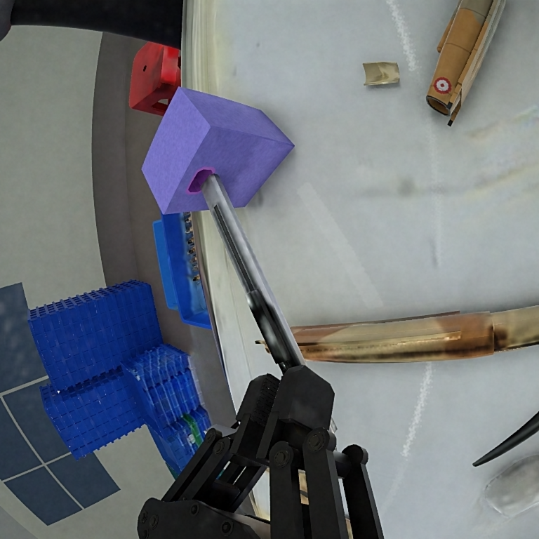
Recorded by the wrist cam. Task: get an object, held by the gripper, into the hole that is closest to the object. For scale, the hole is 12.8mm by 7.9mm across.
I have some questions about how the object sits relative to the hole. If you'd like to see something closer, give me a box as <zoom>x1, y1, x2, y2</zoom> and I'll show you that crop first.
<zoom>150, 140, 250, 240</zoom>
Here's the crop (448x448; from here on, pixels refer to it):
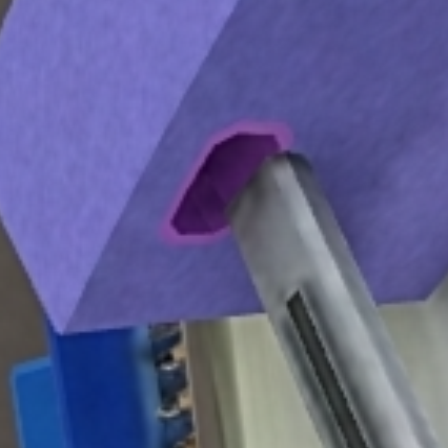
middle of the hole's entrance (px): (224, 185)
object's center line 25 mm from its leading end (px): (363, 408)
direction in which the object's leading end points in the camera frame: [-0.42, -0.89, 0.19]
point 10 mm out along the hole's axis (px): (273, 261)
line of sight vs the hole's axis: 54.1°
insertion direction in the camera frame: [-0.54, -0.82, 0.20]

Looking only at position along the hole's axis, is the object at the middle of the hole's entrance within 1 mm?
yes
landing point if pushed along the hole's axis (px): (262, 182)

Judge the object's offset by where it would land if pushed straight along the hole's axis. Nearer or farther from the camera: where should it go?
nearer

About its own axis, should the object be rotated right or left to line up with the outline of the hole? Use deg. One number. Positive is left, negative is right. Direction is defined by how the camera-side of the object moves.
+3.0
